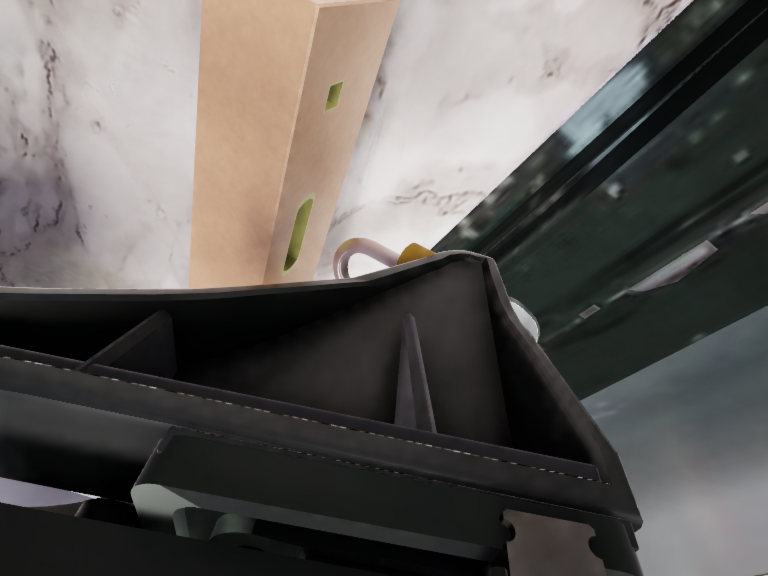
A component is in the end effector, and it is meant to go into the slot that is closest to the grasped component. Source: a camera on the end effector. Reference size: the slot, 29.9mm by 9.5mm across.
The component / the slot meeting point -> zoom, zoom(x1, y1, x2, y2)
zoom(230, 150, 380, 300)
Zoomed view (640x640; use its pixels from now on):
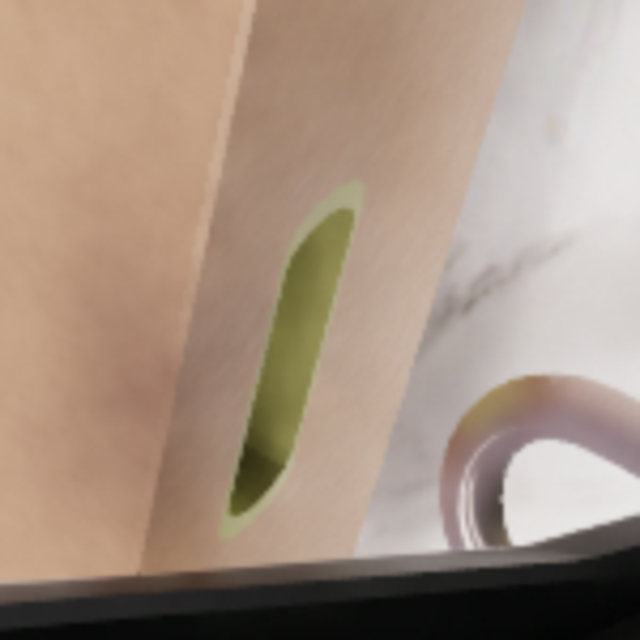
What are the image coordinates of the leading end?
(447, 459)
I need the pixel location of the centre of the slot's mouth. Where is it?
(289, 369)
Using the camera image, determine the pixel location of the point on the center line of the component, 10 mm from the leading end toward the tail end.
(550, 517)
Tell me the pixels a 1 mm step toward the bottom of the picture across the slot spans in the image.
12.7
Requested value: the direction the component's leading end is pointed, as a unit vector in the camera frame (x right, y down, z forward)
[-0.82, -0.46, 0.33]
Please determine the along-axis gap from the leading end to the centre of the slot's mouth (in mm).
14.6
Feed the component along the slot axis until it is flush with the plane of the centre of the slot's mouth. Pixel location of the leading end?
(290, 367)
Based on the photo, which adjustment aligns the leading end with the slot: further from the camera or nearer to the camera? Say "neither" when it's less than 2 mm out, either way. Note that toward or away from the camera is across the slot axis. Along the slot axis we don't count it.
neither
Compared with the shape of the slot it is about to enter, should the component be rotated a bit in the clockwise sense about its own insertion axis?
No
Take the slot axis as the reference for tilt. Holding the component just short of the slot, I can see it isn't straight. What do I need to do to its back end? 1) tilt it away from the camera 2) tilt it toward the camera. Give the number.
1
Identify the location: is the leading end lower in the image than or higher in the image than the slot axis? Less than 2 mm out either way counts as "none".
none
